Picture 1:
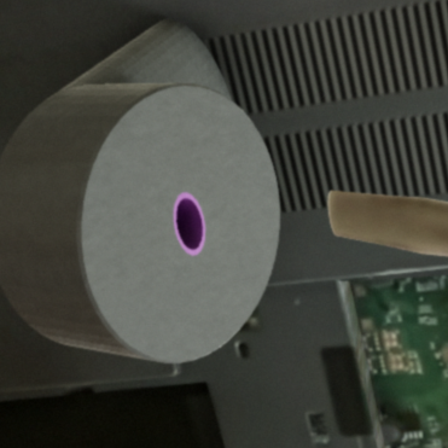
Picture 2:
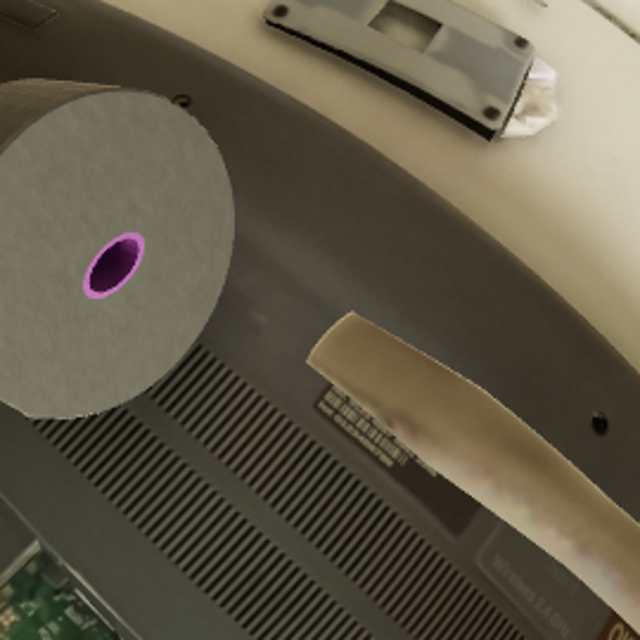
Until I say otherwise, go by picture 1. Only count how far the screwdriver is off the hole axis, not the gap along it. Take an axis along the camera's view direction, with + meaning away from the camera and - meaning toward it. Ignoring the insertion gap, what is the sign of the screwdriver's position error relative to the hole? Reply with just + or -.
-
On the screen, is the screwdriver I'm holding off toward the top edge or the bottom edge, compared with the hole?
top
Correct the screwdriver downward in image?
Yes
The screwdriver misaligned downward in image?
No
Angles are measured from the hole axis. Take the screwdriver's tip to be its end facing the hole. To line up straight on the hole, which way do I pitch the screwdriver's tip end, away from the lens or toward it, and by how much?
Away from the lens, 4°
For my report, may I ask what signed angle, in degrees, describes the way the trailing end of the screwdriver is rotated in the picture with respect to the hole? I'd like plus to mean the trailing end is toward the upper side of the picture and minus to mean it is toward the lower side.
-3°
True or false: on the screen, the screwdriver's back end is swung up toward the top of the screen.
False
